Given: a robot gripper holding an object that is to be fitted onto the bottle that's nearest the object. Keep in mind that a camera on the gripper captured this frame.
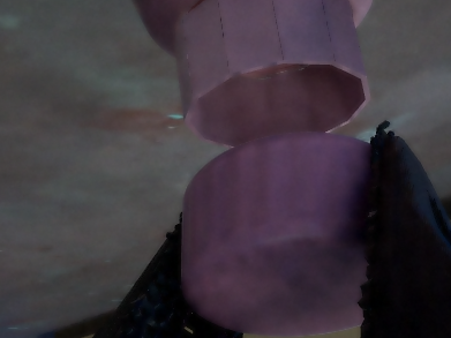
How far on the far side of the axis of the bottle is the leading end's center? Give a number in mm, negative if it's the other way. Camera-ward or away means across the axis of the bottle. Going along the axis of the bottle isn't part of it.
-2

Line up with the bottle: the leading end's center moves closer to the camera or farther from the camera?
Farther

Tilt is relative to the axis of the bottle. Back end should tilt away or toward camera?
away

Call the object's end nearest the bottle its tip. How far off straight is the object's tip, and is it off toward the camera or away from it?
14°, away from the camera

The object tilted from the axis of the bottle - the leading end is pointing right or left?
Right

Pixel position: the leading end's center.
[296, 196]

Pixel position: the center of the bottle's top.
[278, 110]

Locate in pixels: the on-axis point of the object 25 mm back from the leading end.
[305, 292]

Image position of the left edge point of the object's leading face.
[188, 209]

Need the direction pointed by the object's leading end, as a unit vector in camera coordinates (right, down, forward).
[-0.07, -0.84, 0.54]

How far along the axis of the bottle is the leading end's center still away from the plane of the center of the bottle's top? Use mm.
24 mm

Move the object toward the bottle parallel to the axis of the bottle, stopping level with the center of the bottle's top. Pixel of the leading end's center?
[279, 106]
